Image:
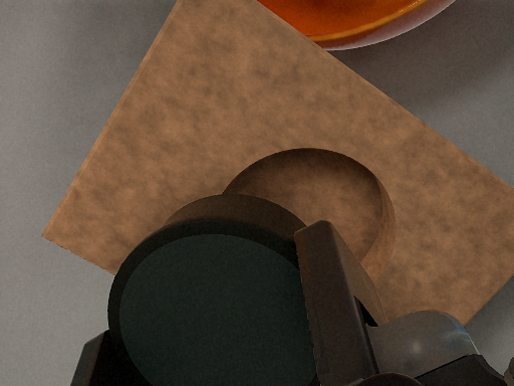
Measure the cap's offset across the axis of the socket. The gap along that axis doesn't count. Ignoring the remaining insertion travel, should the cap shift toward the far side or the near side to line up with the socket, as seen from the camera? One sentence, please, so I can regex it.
It should shift toward the near side.
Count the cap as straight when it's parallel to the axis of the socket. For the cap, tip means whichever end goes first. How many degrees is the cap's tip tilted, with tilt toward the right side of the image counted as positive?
8.4°
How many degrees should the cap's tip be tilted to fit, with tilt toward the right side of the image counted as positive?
-8.4°
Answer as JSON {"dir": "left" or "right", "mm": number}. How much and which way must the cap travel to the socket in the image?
{"dir": "right", "mm": 16.7}
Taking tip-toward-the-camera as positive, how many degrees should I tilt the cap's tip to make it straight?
4.1 degrees
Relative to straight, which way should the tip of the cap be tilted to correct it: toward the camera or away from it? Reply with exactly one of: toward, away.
toward
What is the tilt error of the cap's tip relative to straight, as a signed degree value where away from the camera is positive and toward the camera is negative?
+4.1°
